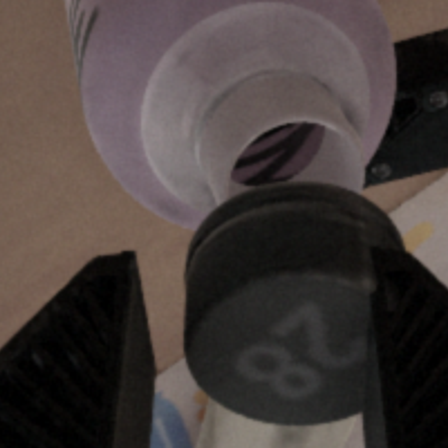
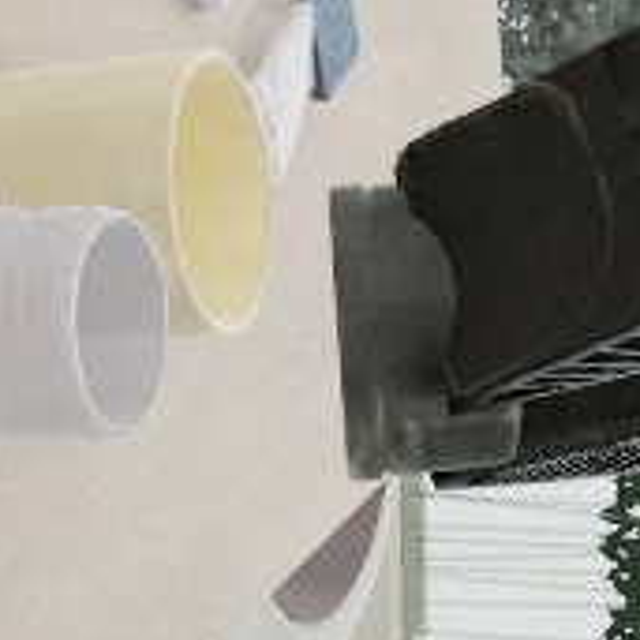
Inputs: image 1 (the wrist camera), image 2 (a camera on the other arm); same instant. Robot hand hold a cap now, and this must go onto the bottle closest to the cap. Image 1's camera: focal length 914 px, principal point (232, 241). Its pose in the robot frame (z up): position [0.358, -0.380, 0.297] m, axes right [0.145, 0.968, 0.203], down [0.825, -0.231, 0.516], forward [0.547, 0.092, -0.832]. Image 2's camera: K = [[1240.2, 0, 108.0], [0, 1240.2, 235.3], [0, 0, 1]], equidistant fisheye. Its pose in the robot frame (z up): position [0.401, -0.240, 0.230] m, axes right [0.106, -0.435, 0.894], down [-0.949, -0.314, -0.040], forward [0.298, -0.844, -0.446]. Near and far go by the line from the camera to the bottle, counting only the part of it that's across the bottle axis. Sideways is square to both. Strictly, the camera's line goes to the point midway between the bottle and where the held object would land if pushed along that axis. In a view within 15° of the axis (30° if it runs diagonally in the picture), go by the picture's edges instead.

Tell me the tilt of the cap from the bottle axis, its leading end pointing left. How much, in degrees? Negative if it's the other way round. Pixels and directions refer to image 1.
-15
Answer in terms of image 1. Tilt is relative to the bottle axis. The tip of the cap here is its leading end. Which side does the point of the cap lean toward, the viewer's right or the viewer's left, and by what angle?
The viewer's right, 15°
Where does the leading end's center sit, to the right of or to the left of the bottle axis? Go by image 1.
Left
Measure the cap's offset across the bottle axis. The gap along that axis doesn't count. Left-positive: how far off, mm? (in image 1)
6 mm
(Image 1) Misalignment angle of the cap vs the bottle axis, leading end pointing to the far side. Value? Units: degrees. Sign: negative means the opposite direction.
-3
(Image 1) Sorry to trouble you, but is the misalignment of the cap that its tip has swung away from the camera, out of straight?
No
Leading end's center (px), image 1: (295, 266)
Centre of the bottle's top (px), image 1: (294, 183)
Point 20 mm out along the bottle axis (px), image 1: (330, 248)
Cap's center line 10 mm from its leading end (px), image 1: (297, 317)
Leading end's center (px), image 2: (339, 334)
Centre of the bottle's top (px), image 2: (123, 323)
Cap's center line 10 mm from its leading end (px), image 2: (434, 327)
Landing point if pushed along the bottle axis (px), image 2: (145, 336)
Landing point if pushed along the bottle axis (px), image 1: (259, 191)
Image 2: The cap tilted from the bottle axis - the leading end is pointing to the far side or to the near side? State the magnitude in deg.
15° to the near side
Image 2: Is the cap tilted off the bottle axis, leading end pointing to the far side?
No
